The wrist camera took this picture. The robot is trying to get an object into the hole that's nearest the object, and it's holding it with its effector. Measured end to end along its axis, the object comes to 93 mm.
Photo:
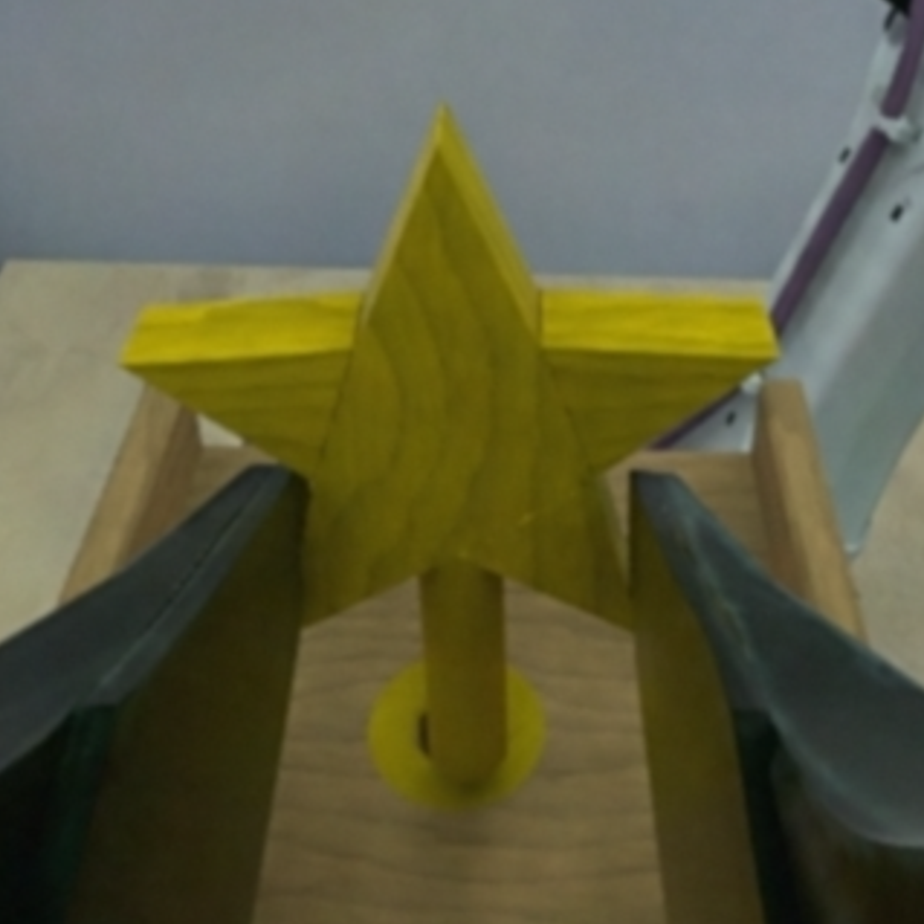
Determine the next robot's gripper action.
Swing the object's back end 3° closer to the camera, pivoting on its leading end. Move the object 1.6 mm left and 6.1 mm farther from the camera. Then guide it straight in.
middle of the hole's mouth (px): [457, 727]
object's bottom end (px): [470, 757]
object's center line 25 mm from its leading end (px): [463, 620]
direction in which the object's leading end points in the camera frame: [0.02, 0.88, 0.47]
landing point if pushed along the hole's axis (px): [470, 767]
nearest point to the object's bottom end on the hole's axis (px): [456, 716]
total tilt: 3°
